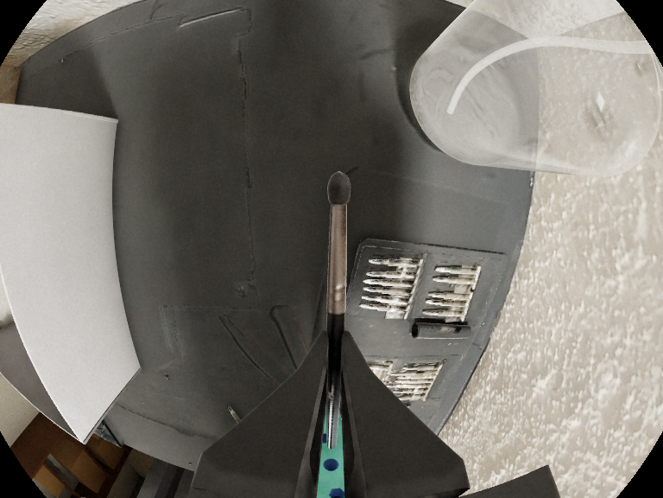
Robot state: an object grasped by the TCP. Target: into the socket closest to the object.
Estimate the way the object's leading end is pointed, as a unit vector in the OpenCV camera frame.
[-0.02, 0.97, 0.25]
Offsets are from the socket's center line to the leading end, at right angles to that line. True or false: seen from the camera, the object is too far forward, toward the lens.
False
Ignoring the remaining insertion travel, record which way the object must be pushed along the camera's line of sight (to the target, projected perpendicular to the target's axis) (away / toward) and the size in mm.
Toward, 2.5 mm
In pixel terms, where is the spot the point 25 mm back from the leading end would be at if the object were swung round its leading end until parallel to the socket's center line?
(331, 425)
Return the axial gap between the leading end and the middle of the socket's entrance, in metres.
0.0204
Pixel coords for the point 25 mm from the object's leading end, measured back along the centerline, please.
(332, 424)
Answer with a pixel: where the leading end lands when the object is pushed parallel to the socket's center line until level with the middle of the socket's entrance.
(330, 461)
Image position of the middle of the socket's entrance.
(331, 464)
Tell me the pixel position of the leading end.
(331, 447)
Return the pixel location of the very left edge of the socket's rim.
(323, 464)
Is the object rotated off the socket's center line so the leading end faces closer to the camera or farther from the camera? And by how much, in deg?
1 degree closer
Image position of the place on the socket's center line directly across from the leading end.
(331, 450)
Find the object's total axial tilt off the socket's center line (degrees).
1
